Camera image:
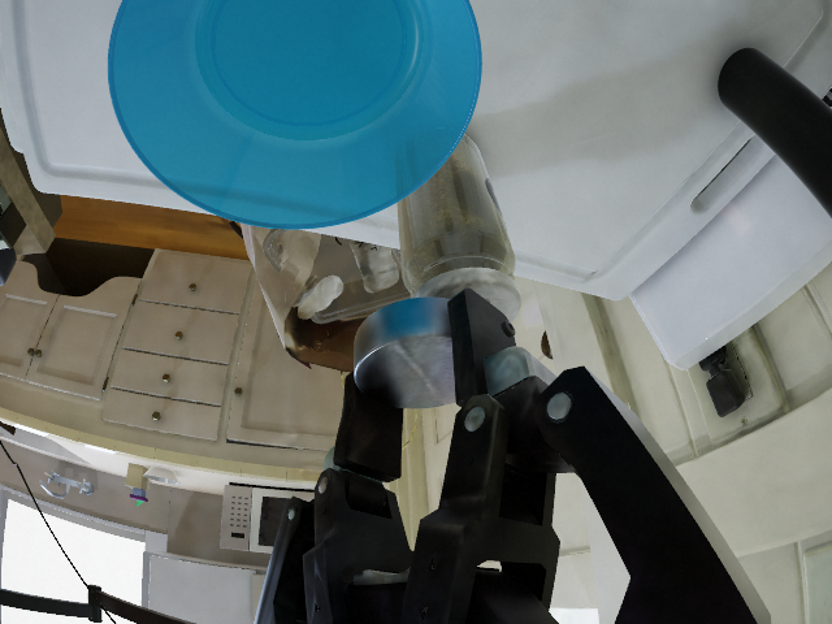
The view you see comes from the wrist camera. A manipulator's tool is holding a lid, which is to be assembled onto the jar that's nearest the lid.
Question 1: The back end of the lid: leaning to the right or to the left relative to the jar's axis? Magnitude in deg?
right, 1°
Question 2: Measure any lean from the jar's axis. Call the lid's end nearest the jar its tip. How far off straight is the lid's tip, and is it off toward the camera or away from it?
7°, away from the camera
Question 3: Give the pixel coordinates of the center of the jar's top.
(467, 315)
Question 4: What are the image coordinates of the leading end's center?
(421, 341)
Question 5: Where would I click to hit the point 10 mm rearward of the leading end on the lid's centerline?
(424, 366)
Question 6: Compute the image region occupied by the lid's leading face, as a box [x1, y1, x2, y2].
[354, 295, 487, 376]
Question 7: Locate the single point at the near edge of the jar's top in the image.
(465, 281)
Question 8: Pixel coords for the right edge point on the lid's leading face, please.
(488, 331)
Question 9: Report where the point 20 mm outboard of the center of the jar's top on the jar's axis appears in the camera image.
(476, 368)
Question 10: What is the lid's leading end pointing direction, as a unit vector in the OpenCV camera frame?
[-0.08, -0.76, 0.65]
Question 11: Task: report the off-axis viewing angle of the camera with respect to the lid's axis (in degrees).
54°
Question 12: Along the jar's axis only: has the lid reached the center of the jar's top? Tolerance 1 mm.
no
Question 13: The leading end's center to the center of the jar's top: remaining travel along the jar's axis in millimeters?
7.9 mm
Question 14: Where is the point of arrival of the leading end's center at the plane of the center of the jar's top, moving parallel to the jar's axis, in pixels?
(419, 321)
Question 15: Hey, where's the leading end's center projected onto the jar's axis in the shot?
(470, 335)
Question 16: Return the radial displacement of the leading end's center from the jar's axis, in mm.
16.4 mm
